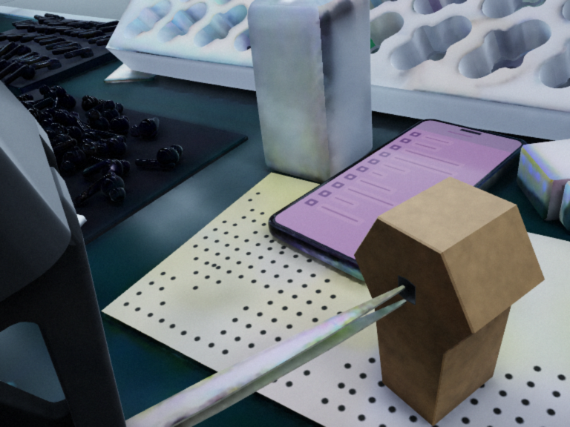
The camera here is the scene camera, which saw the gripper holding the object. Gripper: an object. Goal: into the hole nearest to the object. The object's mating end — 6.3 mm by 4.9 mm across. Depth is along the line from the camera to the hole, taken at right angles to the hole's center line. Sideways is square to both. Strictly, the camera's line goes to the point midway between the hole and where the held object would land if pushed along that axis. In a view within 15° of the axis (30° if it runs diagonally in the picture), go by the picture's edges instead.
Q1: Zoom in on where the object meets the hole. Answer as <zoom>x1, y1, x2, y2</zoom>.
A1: <zoom>320, 280, 430, 390</zoom>
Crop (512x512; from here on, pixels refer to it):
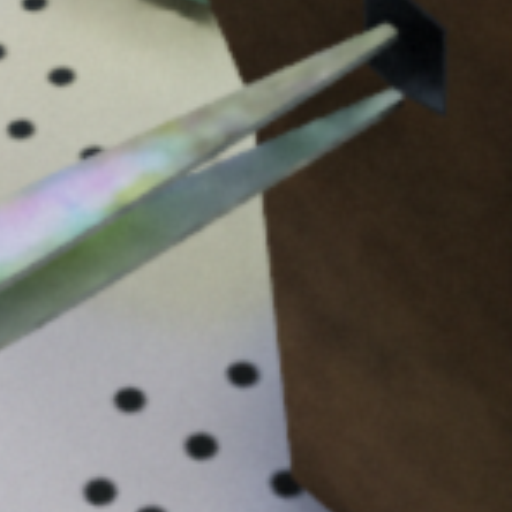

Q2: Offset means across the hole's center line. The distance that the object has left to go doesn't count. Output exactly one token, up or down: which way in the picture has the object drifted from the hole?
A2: down

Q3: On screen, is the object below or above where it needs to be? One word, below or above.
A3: below

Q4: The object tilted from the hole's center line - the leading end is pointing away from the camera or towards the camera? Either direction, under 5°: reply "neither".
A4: Towards

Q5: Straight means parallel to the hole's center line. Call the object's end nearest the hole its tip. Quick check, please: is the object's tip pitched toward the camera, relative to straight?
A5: Yes

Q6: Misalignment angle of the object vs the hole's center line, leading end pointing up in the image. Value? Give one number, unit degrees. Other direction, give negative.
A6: -5.1

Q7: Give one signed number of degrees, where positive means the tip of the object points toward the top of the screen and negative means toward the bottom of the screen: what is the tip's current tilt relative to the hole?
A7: -5.1
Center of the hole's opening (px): (404,46)
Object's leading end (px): (396,63)
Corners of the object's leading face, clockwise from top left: (385,19), (400,30), (407,106), (393,94)
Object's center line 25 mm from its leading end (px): (71,232)
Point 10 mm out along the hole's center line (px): (293,118)
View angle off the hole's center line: 57.3°
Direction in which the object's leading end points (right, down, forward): [0.87, -0.37, 0.31]
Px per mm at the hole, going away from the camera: 8.3
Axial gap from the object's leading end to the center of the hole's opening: 1.5 mm
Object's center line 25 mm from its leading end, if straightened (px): (104,255)
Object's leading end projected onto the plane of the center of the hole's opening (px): (412,52)
